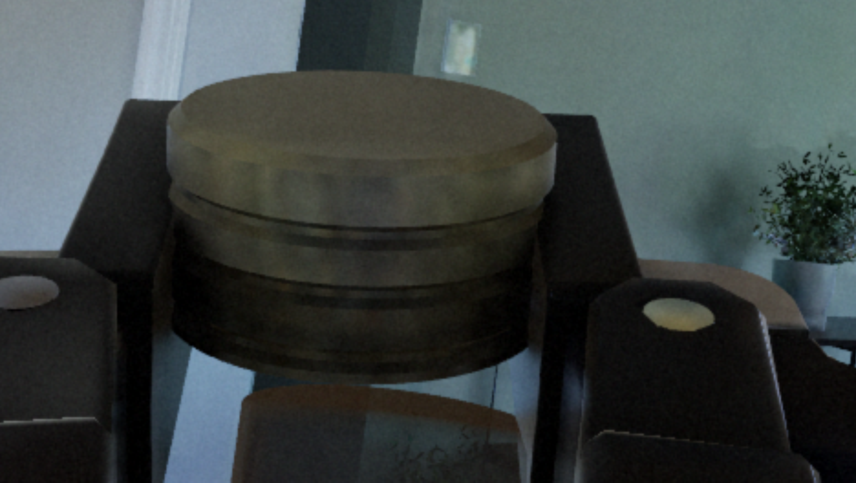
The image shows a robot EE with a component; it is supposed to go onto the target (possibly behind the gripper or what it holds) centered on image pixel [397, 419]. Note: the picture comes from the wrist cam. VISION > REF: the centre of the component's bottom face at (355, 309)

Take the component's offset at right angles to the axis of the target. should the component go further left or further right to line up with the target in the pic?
further right
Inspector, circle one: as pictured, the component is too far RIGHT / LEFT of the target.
Left
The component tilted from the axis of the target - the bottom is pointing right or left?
right
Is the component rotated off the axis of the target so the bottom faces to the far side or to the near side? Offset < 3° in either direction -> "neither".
far side
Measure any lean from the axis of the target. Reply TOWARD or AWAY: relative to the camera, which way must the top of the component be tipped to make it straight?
AWAY
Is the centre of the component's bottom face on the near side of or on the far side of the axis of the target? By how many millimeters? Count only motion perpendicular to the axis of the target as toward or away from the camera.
far side, 3.4 mm
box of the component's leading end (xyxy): [164, 247, 542, 386]
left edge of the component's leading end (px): (167, 299)
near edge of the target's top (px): (395, 456)
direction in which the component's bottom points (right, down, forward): [-0.07, 0.97, 0.22]
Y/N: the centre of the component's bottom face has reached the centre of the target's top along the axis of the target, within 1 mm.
no
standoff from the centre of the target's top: 7.8 mm
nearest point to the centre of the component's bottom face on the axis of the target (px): (410, 322)
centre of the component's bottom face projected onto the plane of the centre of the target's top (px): (342, 403)
